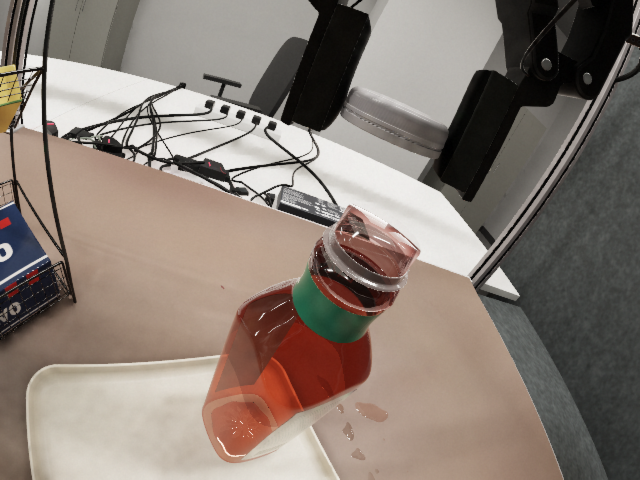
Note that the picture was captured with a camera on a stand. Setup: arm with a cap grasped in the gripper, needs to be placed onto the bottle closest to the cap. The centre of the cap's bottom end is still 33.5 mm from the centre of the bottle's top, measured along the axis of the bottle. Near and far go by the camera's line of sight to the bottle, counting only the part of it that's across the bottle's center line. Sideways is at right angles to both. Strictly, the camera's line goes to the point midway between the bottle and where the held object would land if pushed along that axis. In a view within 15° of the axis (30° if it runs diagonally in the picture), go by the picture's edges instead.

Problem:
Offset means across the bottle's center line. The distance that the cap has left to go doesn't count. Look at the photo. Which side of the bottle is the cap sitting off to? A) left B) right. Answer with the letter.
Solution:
A
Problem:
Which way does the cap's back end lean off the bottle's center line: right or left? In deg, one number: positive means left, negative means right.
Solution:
5.1
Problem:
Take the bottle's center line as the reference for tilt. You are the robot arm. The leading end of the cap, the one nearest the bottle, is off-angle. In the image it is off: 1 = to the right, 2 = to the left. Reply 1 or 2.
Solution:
1
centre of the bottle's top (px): [384, 228]
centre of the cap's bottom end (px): [390, 133]
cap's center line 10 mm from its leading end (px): [400, 109]
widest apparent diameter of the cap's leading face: 108 px
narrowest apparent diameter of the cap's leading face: 15 px
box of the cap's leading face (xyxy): [339, 112, 438, 159]
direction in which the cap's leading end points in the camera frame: [-0.33, 0.79, 0.52]
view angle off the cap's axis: 82.1°
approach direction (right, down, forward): [-0.42, 0.75, 0.51]
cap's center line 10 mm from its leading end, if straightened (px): [402, 110]
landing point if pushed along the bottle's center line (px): [349, 205]
